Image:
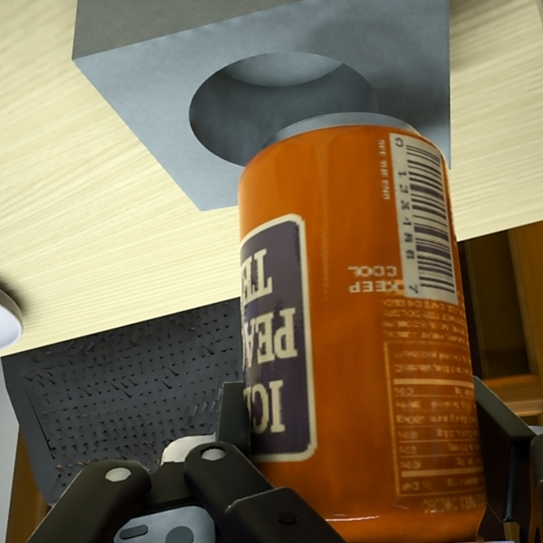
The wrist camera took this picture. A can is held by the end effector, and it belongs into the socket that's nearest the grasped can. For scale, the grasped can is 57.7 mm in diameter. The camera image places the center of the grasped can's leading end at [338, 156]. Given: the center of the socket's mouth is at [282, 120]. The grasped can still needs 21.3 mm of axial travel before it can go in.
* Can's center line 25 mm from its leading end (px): [344, 239]
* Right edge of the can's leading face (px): [423, 149]
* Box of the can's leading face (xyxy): [255, 109, 424, 191]
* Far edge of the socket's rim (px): [288, 170]
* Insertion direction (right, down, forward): [-0.02, -0.95, 0.32]
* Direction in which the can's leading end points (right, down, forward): [-0.04, -0.97, 0.23]
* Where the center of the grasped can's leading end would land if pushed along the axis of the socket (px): [334, 93]
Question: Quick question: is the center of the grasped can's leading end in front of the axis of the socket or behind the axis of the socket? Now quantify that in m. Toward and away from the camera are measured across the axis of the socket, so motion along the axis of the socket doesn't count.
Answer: 0.0105 m in front
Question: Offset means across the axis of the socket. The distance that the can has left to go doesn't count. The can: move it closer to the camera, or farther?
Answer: Farther
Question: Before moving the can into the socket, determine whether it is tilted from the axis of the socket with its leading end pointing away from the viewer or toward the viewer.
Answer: Toward
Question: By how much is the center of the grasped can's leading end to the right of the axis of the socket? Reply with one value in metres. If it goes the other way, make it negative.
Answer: +0.0160
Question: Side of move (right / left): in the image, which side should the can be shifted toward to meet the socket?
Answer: Left
